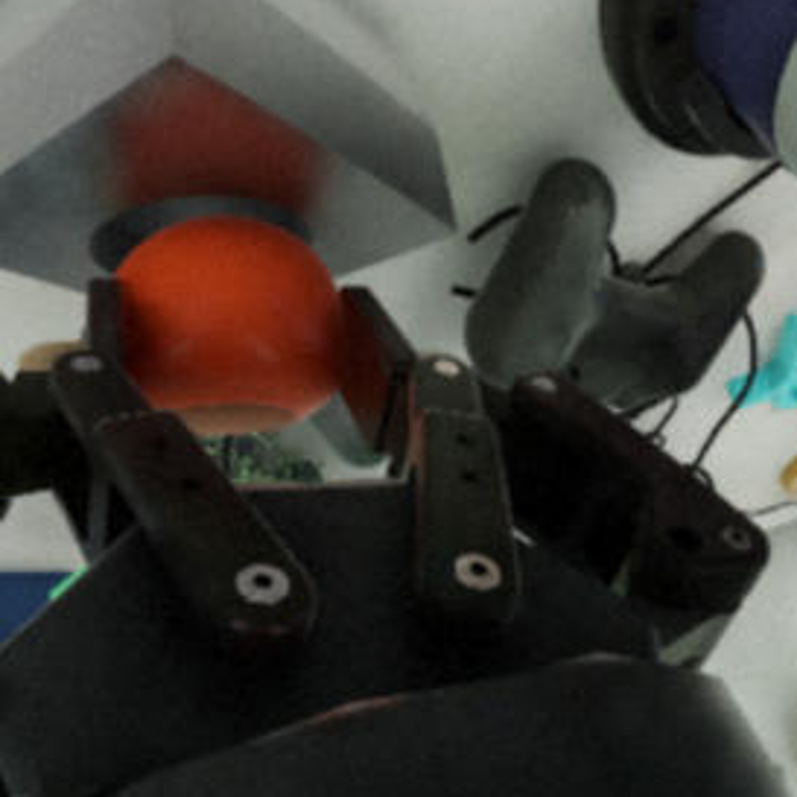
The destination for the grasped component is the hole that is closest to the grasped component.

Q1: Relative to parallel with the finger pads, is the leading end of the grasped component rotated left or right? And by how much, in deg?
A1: 0°
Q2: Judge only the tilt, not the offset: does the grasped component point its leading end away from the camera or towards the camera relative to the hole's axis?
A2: Away
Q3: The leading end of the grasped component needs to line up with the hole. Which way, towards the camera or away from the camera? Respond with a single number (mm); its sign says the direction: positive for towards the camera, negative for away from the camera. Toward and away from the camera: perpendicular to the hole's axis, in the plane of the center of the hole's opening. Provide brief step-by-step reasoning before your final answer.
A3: Leading end at [219, 243], hole at [200, 248]
Gap along the axis ≈ 0.7 mm
Pushed straight in, it lands at [219, 240]
Its miss has a component of 6.7 px towards the camera
Scale that way ≈ 1.68 px/mm
Offset = 6.7 / 1.68 = 4.0 mm
Final answer: -4.0
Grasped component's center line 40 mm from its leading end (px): [224, 404]
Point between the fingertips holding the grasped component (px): [226, 317]
